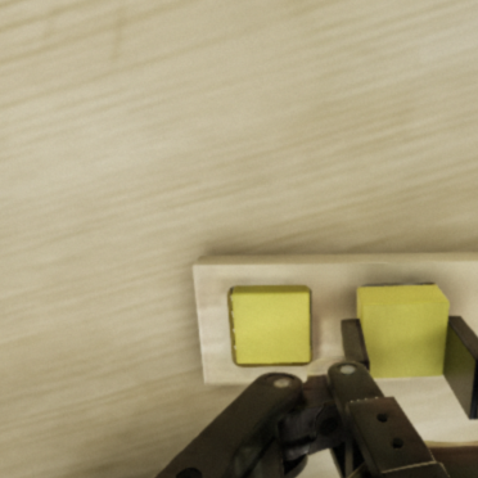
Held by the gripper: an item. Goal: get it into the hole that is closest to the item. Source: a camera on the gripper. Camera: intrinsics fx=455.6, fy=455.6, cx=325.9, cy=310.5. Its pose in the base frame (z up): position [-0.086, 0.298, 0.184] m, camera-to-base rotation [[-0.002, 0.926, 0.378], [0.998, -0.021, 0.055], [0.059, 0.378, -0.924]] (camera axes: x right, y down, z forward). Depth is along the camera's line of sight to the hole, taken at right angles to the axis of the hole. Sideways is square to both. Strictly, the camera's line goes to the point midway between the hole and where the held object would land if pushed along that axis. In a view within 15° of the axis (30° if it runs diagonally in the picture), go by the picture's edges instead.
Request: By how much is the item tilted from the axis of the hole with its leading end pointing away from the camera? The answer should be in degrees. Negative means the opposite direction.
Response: -0.7
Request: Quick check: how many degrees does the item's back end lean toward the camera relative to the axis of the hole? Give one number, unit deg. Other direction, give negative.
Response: -0.7
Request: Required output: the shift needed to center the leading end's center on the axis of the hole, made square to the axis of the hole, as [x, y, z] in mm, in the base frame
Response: [5.0, 2.4, 0.0]
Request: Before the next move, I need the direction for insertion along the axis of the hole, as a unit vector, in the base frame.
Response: [0.00, 0.00, -1.00]
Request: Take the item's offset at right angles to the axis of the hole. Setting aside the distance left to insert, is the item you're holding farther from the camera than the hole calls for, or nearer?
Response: Nearer
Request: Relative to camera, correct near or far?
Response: Far
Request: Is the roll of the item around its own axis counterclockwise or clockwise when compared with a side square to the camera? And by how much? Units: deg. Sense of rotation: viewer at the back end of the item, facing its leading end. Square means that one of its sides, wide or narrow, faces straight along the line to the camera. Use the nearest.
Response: clockwise, 22.8°
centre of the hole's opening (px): x=396, y=324
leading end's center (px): x=395, y=321
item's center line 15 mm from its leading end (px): x=402, y=338
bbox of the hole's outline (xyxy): [355, 282, 441, 364]
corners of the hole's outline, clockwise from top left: x=357, y=283, x=441, y=282, x=433, y=362, x=355, y=364
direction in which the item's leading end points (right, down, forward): [-0.04, -0.40, 0.92]
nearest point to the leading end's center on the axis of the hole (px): x=400, y=332
